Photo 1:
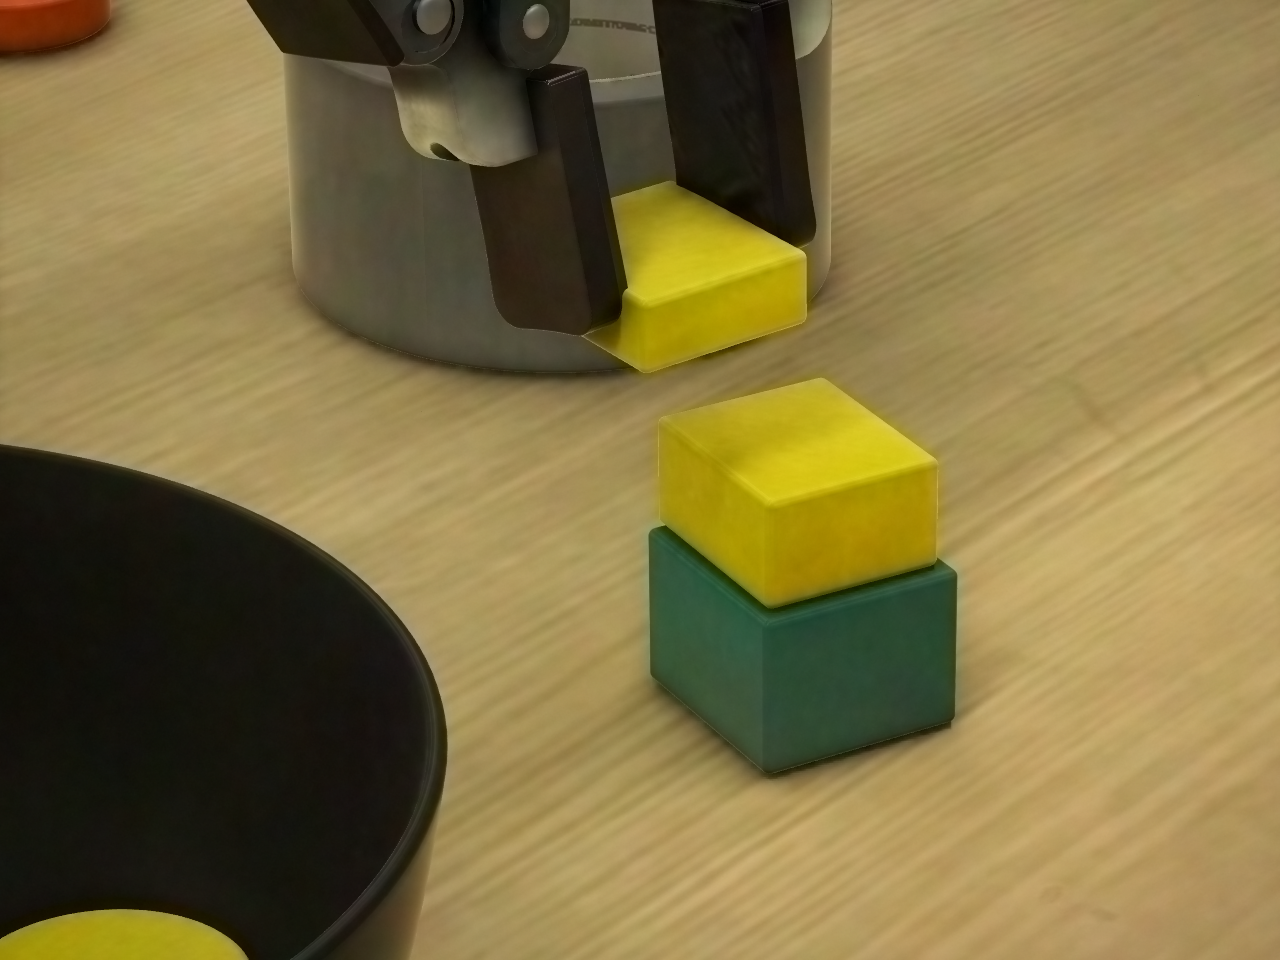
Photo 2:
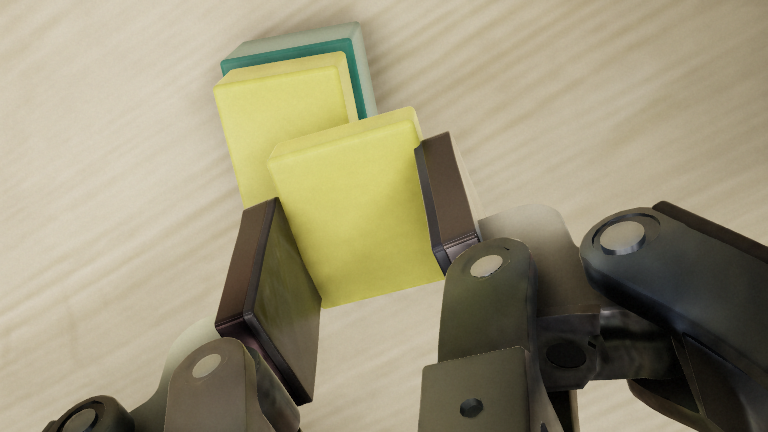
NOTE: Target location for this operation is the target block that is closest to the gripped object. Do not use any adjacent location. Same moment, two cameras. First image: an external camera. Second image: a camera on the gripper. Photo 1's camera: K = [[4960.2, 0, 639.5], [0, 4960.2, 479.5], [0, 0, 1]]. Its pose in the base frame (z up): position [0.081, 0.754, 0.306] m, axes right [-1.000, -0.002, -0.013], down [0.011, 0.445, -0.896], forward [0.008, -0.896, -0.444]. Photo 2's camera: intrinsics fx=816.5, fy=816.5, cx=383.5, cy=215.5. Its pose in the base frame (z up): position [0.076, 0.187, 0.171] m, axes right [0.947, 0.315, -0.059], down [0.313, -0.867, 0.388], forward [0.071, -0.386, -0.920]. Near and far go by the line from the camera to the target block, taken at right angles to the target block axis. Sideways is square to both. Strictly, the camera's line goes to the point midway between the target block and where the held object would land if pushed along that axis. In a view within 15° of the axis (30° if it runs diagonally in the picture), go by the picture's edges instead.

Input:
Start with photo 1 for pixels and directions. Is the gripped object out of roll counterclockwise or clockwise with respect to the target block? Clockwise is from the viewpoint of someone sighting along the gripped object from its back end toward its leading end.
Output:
Counterclockwise
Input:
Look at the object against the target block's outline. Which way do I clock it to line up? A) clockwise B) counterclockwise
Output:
A
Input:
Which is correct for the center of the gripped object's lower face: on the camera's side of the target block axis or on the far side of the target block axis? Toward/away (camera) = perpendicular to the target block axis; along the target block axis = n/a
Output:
Camera's side
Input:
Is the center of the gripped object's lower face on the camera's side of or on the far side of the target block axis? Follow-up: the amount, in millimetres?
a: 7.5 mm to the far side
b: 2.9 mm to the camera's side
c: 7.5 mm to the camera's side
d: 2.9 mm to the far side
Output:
b
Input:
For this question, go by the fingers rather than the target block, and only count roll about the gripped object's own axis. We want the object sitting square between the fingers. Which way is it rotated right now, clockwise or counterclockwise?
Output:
Right now it's rotated clockwise, by 6°.
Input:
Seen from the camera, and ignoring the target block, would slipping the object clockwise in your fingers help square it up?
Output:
No
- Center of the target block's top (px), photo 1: (796, 437)
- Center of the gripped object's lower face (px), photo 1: (659, 310)
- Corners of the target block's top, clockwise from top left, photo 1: (653, 415), (824, 373), (942, 458), (767, 504)
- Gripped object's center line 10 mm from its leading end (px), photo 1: (658, 245)
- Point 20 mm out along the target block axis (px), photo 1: (796, 307)
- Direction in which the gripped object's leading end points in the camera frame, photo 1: [0.02, 0.89, 0.45]
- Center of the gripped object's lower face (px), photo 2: (368, 199)
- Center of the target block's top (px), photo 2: (289, 147)
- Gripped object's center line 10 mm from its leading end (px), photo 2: (364, 218)
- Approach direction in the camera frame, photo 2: [0.06, -0.39, 0.92]
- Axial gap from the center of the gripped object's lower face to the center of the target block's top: 21.0 mm
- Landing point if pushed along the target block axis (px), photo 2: (375, 164)
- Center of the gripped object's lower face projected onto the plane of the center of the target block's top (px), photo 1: (660, 446)
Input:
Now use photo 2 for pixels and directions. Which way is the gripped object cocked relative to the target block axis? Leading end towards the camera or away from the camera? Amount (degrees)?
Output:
1° away
